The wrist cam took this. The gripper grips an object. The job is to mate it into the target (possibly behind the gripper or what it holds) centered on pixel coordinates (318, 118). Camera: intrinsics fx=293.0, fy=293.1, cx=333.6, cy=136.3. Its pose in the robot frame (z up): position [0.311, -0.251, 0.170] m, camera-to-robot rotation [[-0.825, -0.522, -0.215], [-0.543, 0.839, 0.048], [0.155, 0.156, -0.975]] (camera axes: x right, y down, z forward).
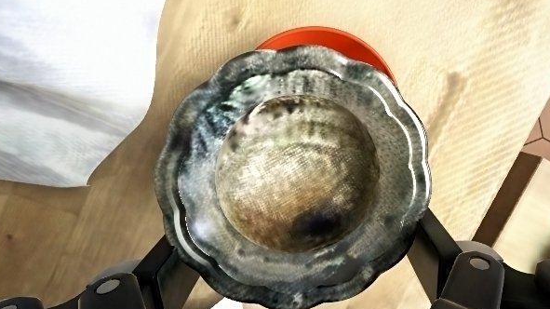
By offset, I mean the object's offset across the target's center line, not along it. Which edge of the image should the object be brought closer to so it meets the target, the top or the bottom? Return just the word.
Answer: top

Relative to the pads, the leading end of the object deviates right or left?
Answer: left

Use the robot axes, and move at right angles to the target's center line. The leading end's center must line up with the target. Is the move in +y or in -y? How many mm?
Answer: -y, 20.9 mm

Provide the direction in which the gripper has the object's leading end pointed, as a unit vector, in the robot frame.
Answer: [-0.03, 0.00, -1.00]

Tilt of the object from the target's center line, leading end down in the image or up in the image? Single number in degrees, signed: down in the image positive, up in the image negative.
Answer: 0.9

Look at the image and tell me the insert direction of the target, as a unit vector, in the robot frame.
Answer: [0.00, 0.00, -1.00]

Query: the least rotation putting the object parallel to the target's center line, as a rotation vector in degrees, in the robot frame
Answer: [0, -1, 0]

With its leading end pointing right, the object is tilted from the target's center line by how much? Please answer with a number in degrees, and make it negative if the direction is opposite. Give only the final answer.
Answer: 1.1
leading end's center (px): (299, 165)
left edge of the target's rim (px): (230, 120)
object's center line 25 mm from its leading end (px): (300, 182)
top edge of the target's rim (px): (317, 30)

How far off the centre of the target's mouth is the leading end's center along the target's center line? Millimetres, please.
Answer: Can't tell exactly when looking along the axis: probably 0 to 3 mm. A look from the side would help.
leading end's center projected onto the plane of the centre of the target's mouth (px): (299, 164)
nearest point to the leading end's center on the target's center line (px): (318, 118)
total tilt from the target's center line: 1.4°
